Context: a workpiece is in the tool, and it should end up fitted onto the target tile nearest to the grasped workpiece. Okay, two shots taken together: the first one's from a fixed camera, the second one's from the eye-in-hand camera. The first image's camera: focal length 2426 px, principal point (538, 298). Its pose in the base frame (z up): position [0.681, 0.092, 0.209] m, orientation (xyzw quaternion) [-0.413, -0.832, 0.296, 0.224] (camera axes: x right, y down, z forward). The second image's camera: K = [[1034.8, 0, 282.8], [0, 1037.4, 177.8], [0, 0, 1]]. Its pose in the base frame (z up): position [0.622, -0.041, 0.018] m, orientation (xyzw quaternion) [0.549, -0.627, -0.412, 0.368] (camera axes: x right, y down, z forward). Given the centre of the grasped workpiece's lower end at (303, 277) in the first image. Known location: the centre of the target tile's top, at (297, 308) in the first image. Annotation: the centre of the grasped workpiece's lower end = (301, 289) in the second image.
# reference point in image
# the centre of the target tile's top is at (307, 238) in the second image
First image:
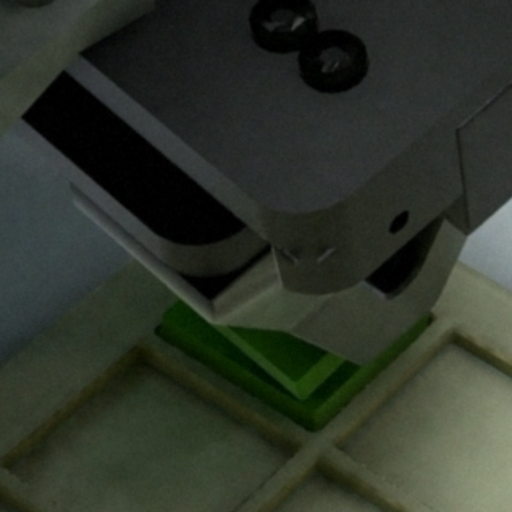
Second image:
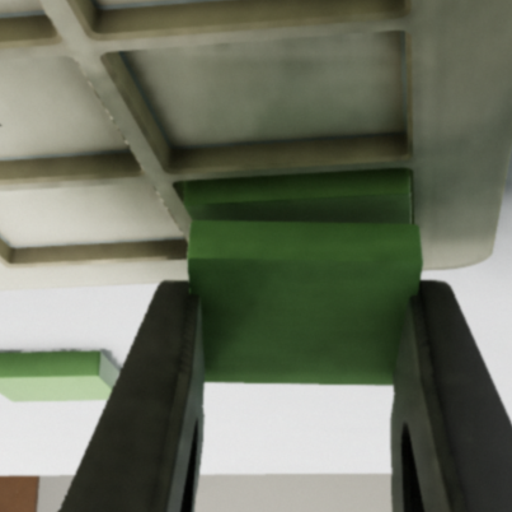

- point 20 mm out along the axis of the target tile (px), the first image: (306, 199)
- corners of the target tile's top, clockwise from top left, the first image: (157, 315), (281, 210), (433, 301), (314, 413)
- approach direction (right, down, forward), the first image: [-0.13, 0.68, 0.72]
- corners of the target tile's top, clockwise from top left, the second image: (180, 205), (411, 192), (414, 265), (222, 274)
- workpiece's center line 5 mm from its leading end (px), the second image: (301, 324)
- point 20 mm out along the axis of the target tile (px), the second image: (310, 405)
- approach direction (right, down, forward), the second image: [-0.01, -0.92, 0.39]
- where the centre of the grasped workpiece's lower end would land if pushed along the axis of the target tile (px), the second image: (300, 237)
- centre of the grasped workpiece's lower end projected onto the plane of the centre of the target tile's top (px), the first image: (301, 311)

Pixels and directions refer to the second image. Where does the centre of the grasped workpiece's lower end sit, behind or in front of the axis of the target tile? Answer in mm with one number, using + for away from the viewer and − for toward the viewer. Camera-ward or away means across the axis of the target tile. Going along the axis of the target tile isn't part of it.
-0.1

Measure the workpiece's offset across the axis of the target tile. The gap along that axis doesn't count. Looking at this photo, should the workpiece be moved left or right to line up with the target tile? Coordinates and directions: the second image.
It should be moved right.

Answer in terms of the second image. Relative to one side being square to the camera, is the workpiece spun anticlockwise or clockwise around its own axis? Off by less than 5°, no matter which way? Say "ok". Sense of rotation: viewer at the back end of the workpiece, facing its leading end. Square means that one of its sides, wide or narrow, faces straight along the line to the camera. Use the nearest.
ok

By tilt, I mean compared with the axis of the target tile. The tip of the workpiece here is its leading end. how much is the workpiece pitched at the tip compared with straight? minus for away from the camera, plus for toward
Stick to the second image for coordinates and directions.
-19°

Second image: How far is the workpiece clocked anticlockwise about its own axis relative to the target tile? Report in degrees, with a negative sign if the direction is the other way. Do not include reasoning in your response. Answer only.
-8

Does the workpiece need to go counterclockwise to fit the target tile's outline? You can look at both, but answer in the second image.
Yes
